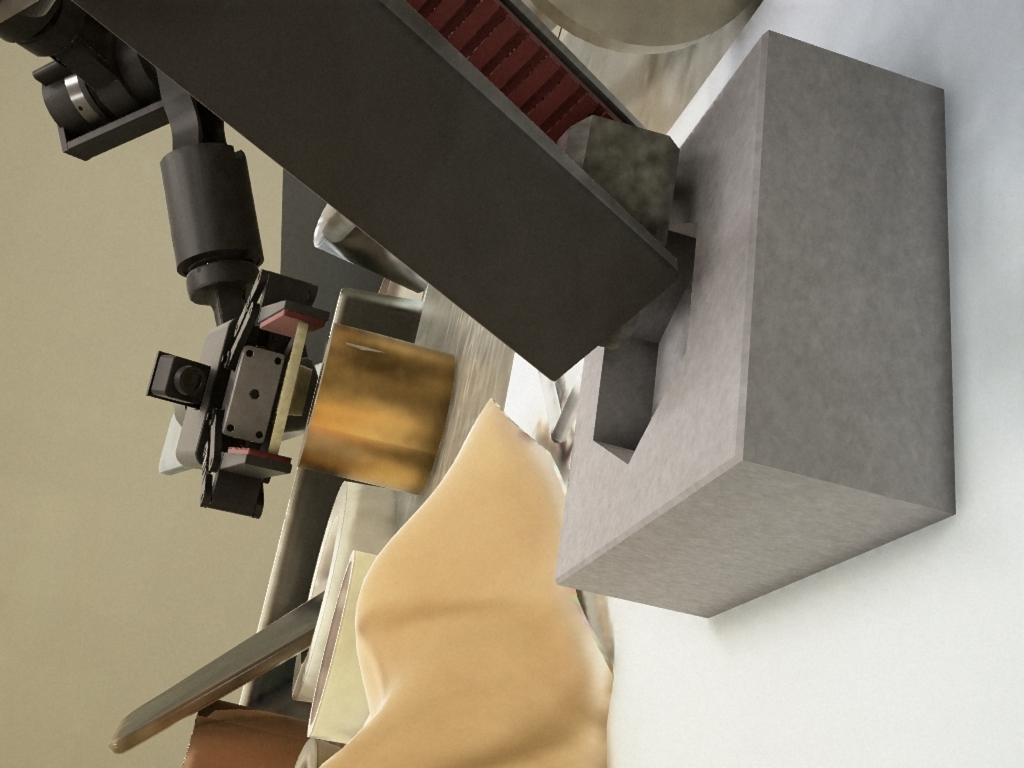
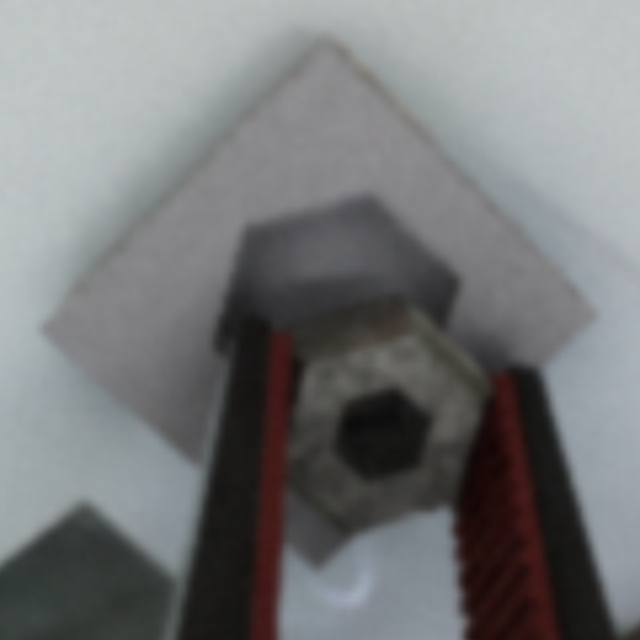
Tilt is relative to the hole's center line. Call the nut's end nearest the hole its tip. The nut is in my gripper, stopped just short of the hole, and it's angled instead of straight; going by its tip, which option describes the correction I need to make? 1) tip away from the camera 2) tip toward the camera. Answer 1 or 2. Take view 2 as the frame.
2
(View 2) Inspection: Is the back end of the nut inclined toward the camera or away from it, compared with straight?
The back end is inclined 2° toward the camera.
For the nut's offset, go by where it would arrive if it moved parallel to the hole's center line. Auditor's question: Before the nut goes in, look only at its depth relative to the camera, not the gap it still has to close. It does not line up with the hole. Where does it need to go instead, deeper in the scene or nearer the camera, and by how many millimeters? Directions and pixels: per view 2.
Nearer the camera, 12.4 mm
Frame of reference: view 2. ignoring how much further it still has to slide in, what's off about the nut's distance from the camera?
it's too far
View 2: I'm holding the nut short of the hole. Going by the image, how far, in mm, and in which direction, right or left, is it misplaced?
3.2 mm, right
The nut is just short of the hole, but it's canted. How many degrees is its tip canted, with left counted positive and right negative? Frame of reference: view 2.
+6°
